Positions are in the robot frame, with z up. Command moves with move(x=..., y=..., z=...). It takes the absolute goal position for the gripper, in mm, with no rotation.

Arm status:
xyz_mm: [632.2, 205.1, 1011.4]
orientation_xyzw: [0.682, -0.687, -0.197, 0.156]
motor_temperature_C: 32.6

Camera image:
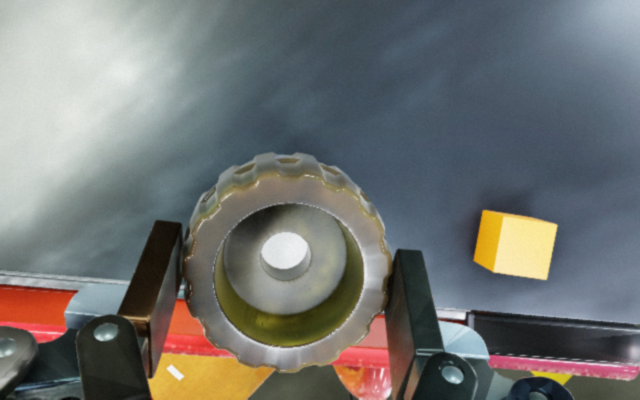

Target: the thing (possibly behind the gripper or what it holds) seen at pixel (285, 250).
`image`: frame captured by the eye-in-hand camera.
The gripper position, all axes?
[632.2, 205.1, 1011.4]
